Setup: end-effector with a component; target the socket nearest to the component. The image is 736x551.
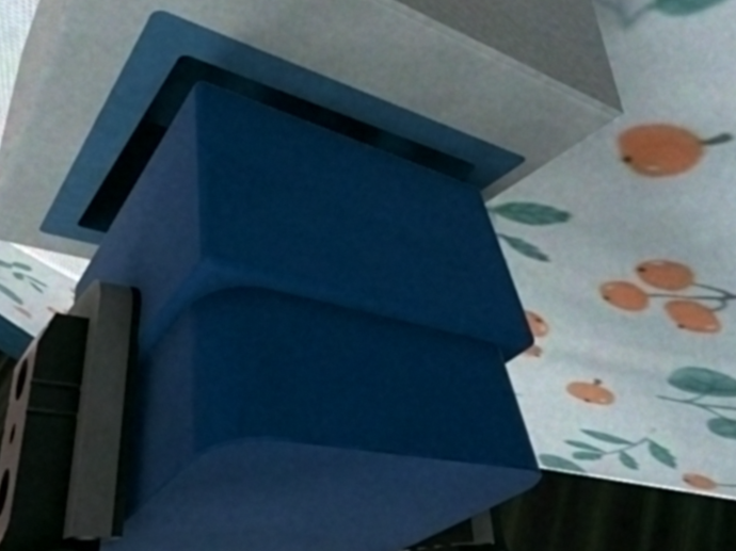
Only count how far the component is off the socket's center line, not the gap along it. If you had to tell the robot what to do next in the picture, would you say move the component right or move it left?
I'd say move it left.

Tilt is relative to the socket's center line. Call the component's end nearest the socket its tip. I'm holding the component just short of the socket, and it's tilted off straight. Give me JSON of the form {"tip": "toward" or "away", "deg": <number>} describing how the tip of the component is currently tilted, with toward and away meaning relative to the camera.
{"tip": "away", "deg": 10}

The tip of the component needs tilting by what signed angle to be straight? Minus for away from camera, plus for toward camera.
+10°

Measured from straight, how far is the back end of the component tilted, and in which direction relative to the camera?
10°, toward the camera

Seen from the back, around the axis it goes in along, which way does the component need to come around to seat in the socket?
Counterclockwise

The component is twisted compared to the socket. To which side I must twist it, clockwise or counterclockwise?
Counterclockwise

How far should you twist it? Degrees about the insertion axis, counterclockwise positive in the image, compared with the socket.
+2

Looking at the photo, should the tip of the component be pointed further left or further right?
It should be pointed further right.

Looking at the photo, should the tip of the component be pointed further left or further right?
It should be pointed further right.
